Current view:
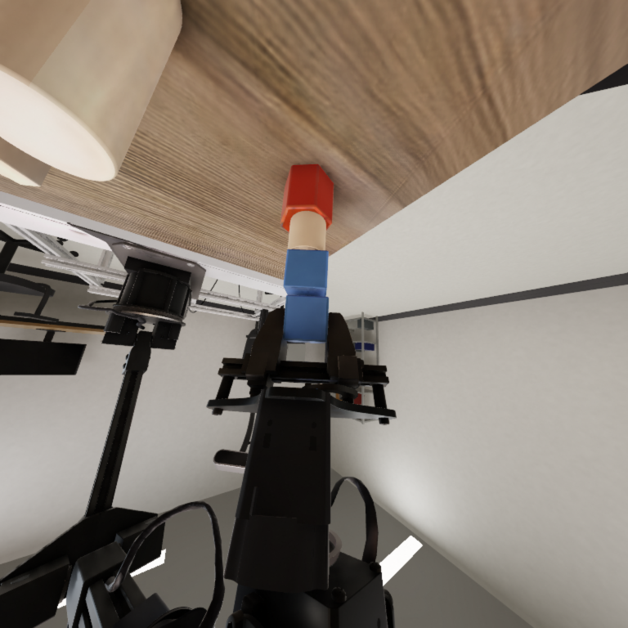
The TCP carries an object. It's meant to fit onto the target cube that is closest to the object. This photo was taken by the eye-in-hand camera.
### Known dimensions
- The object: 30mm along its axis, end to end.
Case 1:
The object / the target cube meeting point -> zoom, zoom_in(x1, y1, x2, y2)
zoom_in(270, 250, 370, 350)
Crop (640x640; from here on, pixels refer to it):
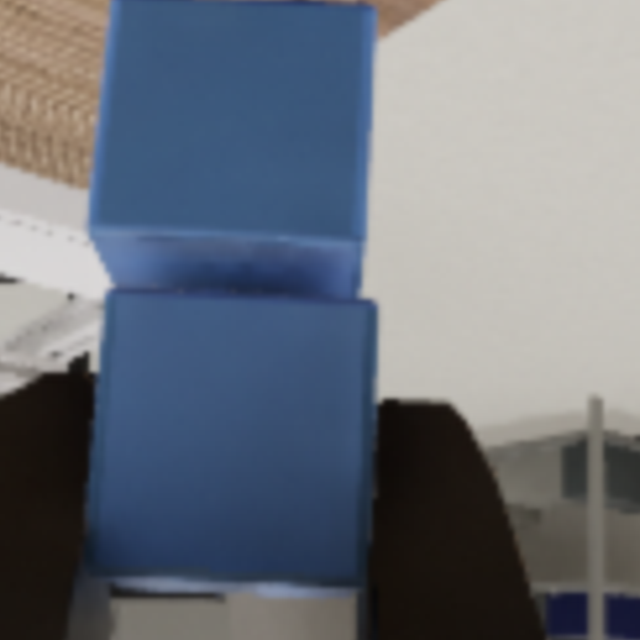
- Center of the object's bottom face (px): [245, 326]
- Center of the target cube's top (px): [232, 284]
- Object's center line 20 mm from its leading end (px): [236, 497]
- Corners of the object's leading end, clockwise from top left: [102, 282], [380, 295], [361, 362], [136, 351]
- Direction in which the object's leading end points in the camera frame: [0.05, -0.98, 0.20]
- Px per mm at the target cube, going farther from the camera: 2.9
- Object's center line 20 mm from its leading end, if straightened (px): [233, 496]
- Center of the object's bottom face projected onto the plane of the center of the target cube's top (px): [248, 292]
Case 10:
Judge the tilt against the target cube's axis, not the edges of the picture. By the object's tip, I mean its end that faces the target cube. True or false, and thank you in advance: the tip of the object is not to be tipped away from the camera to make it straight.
False
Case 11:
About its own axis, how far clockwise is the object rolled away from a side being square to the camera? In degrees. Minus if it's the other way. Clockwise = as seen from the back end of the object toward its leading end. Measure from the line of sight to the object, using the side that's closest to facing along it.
-2
